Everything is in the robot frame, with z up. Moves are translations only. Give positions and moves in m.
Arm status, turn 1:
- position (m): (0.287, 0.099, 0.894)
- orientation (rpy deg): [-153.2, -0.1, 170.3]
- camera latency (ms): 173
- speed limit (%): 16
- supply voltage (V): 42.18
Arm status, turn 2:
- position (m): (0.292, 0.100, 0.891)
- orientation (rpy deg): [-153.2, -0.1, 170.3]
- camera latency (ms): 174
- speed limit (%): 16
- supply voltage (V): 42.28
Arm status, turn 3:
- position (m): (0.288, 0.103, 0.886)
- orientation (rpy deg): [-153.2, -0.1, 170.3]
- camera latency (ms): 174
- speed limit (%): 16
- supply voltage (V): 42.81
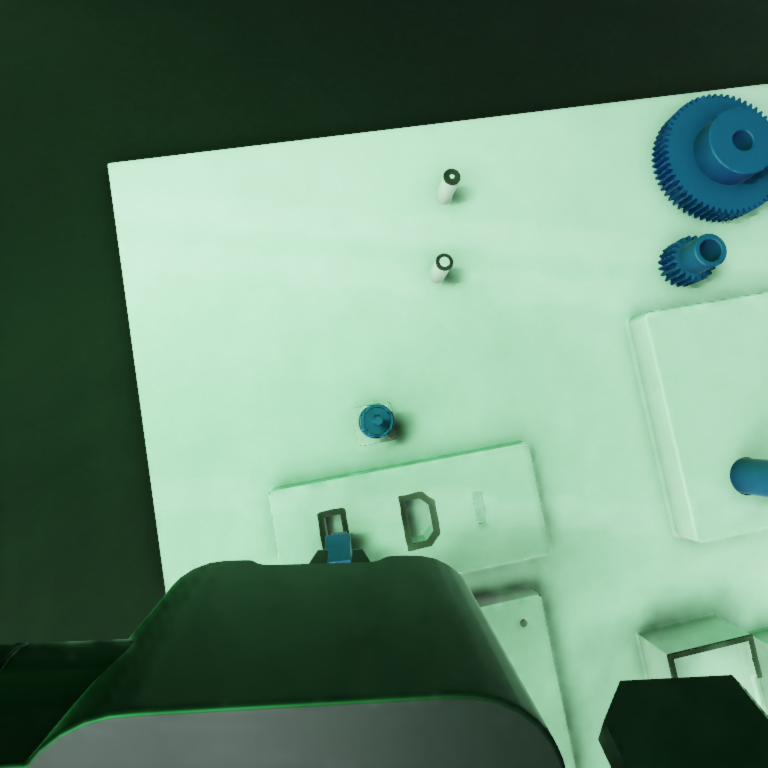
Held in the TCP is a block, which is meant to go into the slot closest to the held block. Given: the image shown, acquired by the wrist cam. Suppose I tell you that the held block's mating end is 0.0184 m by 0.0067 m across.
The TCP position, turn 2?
(0.292, 0.100, 0.891)

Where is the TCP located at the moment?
(0.288, 0.103, 0.886)
